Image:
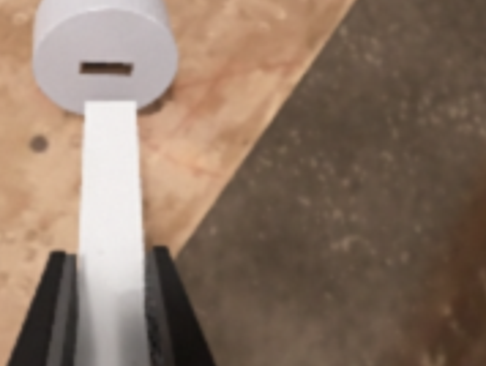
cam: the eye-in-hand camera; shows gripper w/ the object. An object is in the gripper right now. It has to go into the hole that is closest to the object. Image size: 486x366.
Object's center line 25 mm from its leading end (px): (110, 153)
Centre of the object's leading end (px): (110, 106)
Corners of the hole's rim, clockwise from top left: (82, 62), (131, 64), (128, 74), (81, 73)

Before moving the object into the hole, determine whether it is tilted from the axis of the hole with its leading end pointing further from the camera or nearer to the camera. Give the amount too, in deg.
0°

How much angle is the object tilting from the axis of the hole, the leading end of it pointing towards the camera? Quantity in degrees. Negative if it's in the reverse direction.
0

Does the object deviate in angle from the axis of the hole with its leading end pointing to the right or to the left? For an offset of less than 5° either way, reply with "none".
none

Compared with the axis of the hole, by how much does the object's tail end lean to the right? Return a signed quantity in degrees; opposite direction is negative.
-4
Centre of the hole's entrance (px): (106, 68)
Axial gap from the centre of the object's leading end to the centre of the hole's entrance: 24 mm
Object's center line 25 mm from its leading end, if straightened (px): (115, 153)
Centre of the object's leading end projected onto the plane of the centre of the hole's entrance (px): (106, 67)

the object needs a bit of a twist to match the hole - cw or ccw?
cw

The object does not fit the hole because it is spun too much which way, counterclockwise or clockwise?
counterclockwise
